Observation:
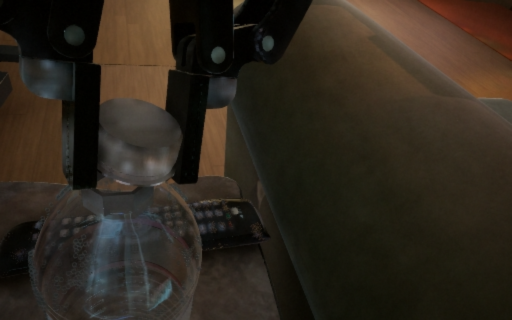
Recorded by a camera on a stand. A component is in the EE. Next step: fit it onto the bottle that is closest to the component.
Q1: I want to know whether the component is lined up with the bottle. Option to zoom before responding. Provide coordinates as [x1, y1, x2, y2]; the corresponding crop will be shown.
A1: [30, 80, 210, 260]
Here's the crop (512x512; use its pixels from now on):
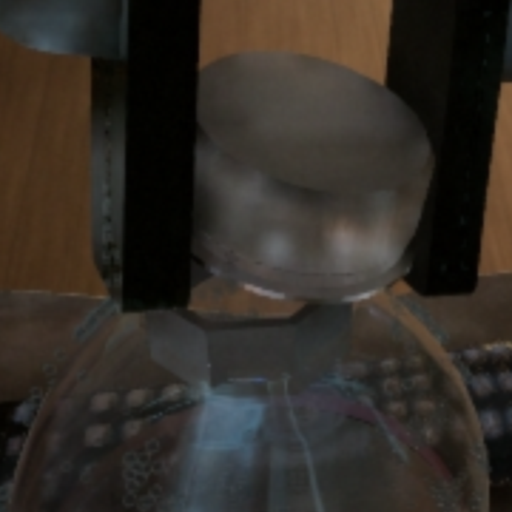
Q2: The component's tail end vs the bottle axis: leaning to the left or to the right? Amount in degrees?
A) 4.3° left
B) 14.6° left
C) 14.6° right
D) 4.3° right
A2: C
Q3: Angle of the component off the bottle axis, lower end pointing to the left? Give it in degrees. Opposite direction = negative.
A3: 14.6
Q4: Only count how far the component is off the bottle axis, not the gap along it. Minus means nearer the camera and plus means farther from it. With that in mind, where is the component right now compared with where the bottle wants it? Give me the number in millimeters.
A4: +0.9 mm
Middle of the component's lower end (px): [292, 216]
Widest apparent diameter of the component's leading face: 269 px
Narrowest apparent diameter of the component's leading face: 158 px
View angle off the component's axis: 52.0°
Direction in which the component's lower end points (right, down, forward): [-0.40, 0.75, 0.53]
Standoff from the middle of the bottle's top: 5.8 mm
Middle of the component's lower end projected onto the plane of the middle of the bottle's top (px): [293, 252]
